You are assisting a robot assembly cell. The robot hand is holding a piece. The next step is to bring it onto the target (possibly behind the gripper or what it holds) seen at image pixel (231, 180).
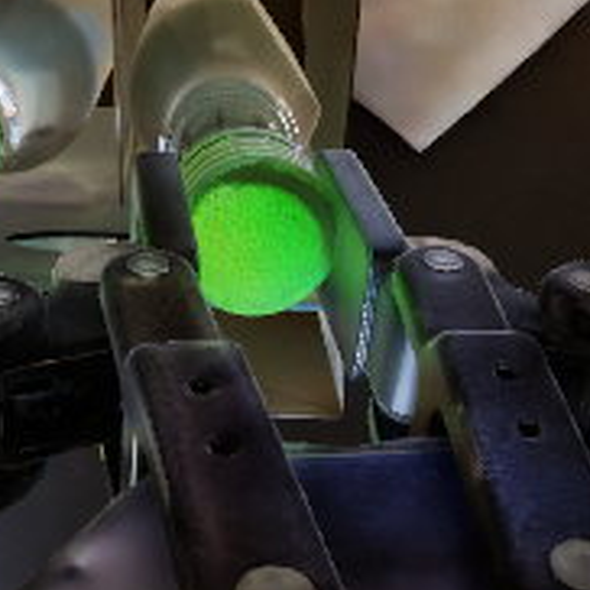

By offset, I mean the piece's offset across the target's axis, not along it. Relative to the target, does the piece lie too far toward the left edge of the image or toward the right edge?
It lies too far toward the right edge.

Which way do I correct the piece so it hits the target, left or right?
left

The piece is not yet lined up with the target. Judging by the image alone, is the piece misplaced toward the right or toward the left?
Toward the right

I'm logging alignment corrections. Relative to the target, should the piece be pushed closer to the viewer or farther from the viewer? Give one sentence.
It should be pushed farther from the viewer.

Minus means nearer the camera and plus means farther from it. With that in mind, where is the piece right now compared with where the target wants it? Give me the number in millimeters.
-1 mm

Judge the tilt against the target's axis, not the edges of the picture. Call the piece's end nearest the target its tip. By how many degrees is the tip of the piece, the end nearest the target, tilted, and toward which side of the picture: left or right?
7.1° to the left

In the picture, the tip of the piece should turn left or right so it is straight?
right

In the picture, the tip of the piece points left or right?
left

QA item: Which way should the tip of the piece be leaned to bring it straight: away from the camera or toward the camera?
The tip should be leaned 3.2° away from the camera.

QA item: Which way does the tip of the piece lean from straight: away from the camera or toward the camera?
The tip leans 3.2° toward the camera.

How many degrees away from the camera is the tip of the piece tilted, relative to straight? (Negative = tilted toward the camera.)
-3.2°
